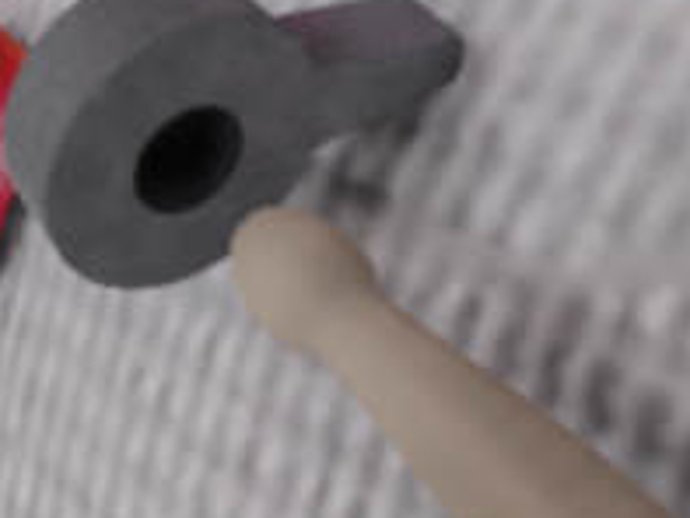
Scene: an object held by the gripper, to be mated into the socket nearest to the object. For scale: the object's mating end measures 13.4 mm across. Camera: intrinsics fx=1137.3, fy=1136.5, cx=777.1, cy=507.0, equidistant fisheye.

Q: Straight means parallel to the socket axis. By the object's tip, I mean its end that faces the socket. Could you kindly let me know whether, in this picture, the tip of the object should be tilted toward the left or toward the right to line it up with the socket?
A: The tip should be tilted toward the right.
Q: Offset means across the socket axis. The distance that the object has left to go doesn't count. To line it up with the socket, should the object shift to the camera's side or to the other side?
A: the other side
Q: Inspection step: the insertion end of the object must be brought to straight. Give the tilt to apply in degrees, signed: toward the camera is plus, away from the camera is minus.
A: -5°
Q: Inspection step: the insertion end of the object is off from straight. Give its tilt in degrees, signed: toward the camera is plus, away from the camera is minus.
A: 5°
